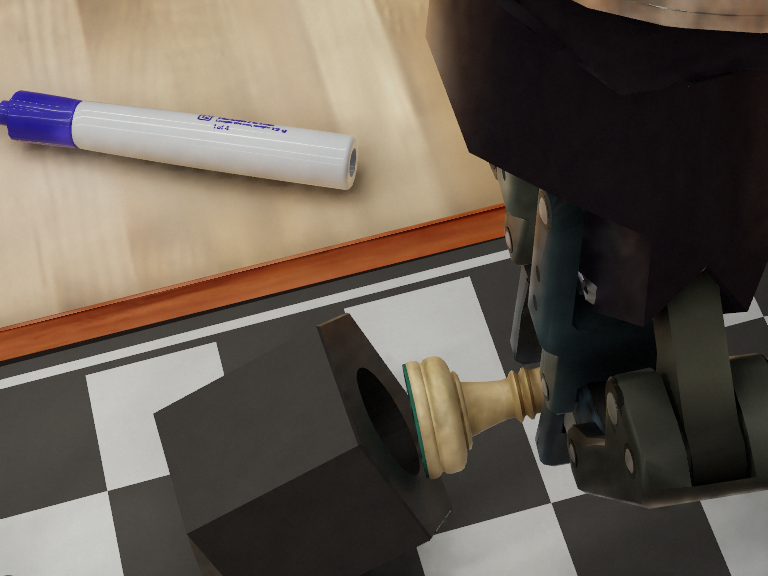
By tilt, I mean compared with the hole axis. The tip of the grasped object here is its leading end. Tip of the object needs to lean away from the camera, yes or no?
Yes
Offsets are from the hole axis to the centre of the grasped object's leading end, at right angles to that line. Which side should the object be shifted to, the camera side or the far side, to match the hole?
The far side, 3 mm.
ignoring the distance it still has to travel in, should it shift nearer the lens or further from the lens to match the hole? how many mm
further from the lens, 3 mm
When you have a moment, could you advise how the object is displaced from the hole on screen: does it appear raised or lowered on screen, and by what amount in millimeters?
Lowered, 3 mm
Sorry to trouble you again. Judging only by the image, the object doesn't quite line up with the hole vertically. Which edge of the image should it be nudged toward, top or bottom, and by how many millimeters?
Top, 3 mm
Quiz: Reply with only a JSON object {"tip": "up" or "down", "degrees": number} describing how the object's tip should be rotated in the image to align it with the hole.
{"tip": "down", "degrees": 14}
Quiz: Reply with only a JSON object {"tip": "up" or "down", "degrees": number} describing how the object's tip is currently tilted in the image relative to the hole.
{"tip": "up", "degrees": 14}
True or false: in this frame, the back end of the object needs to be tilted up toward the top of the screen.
True
